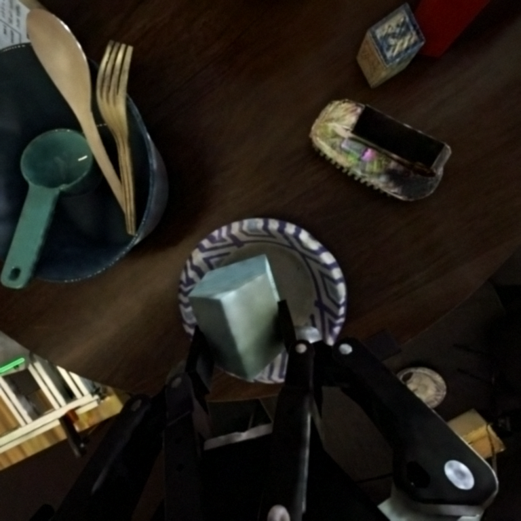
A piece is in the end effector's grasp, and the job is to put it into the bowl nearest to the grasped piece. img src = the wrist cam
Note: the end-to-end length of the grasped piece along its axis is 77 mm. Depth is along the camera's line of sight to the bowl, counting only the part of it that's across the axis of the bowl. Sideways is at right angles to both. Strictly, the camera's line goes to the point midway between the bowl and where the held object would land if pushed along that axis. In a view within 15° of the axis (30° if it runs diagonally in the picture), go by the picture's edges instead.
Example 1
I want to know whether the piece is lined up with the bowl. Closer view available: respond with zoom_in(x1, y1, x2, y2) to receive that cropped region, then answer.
zoom_in(60, 120, 380, 440)
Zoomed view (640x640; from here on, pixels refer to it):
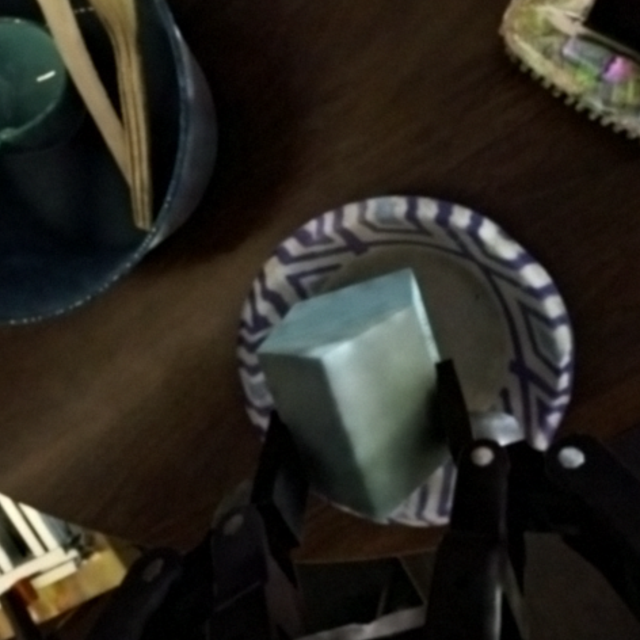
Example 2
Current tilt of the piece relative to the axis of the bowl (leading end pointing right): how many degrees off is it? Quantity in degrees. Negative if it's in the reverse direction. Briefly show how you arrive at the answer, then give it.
Leading end at (372, 340)
50 mm back along its center line: (361, 397)
If it were straight, that would be at (342, 384)
The difference has a component of 22.8 px right
At about 3.16 px/mm, that's 22.8 / 3.16 = 7.2 mm
Its tail end leans asin(7.2 / 50) = 8° that way, so its leading end points left
Final answer: -8
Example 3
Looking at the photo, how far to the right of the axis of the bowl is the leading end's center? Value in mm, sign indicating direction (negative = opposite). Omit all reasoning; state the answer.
-15.8
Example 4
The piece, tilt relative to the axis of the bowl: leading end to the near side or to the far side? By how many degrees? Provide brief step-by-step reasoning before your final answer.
Leading end at (372, 340)
50 mm back along its center line: (361, 397)
If it were straight, that would be at (342, 384)
The difference has a component of 3.4 px to the far side
At about 2.96 px/mm, that's 3.4 / 2.96 = 1.1 mm
Its tail end leans asin(1.1 / 50) = 1° that way, so its leading end points to the near side
Final answer: near side, 1°
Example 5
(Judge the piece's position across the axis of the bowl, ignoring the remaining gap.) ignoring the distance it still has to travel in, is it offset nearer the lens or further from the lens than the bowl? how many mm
nearer the lens, 9.7 mm
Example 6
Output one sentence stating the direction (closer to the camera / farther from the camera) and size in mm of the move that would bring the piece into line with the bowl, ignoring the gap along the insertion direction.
Move it 9.7 mm farther from the camera.
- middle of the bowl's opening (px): (397, 372)
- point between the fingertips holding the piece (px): (369, 397)
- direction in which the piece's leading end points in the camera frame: [0.00, -0.23, 0.97]
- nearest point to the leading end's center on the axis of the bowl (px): (395, 377)
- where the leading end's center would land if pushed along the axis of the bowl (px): (374, 336)
